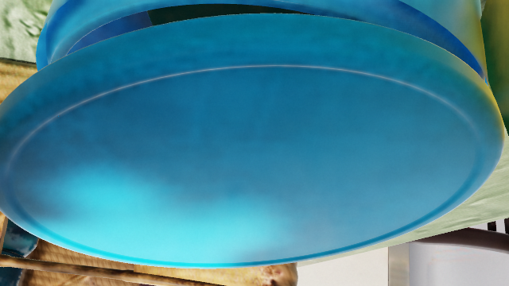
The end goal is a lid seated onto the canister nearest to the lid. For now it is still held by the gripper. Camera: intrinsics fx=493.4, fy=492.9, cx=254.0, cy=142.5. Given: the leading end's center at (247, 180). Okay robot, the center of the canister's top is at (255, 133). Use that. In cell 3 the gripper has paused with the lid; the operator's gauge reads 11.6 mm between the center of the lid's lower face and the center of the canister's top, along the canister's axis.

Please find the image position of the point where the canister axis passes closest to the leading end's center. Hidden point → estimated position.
(249, 181)
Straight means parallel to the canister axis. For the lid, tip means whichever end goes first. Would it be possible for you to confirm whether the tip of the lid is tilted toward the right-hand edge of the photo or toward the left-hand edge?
It is tilted toward the left-hand edge.
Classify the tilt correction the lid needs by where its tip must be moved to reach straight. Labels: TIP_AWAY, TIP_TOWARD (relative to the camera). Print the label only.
TIP_TOWARD
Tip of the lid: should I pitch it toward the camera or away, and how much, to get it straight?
Toward, 5°
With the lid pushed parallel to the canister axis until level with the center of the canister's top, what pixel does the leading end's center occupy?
(253, 132)
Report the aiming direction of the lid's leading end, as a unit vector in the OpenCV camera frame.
[-0.07, -0.87, 0.49]
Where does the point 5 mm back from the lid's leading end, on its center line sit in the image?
(248, 202)
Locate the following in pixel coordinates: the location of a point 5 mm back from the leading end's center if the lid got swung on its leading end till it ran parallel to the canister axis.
(244, 202)
